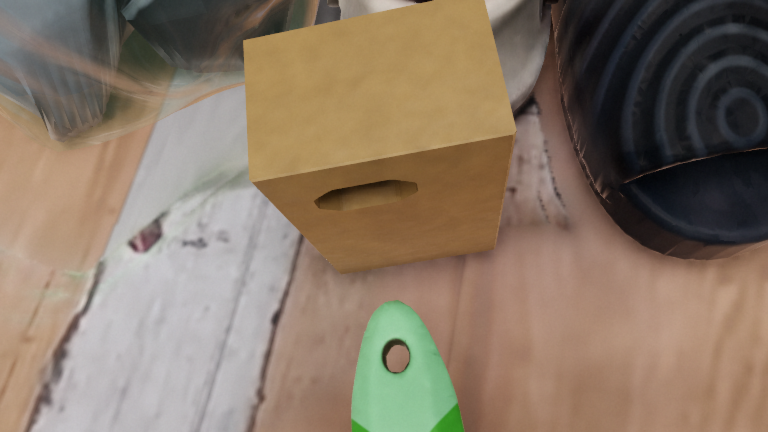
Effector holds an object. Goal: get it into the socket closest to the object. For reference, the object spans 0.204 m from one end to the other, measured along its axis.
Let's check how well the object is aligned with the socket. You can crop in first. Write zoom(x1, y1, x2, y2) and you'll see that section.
zoom(220, 92, 560, 432)
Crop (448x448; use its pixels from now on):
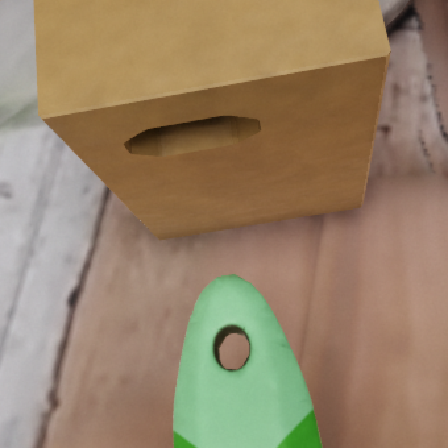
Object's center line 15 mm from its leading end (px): (235, 349)
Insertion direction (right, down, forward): [-0.13, -0.93, 0.35]

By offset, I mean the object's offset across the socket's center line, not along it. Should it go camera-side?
Yes.

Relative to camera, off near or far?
Far
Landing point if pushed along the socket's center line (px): (207, 141)
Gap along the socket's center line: 30.7 mm
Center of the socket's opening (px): (192, 137)

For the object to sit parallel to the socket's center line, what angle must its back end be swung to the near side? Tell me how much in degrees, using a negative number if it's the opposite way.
-8.7

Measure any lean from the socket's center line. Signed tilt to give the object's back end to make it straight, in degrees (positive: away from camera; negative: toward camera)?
+8.7°
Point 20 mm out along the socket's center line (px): (204, 225)
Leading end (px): (226, 277)
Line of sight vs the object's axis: 70.2°
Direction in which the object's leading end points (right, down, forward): [-0.11, -0.87, 0.49]
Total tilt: 8.7°
